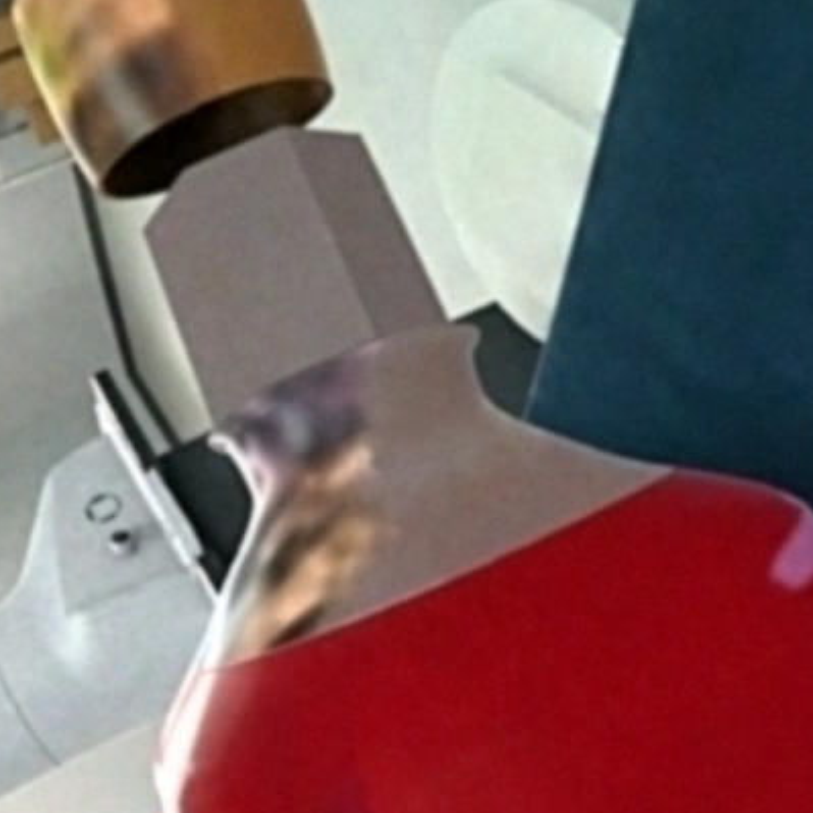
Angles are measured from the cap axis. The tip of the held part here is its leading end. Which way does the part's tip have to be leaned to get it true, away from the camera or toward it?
Toward
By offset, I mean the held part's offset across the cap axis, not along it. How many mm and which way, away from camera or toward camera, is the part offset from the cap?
3 mm toward the camera.
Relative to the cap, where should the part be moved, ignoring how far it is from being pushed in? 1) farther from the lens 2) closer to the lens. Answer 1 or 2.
1
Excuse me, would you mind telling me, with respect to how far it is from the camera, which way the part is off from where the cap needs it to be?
Too near the camera
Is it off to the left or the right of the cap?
right
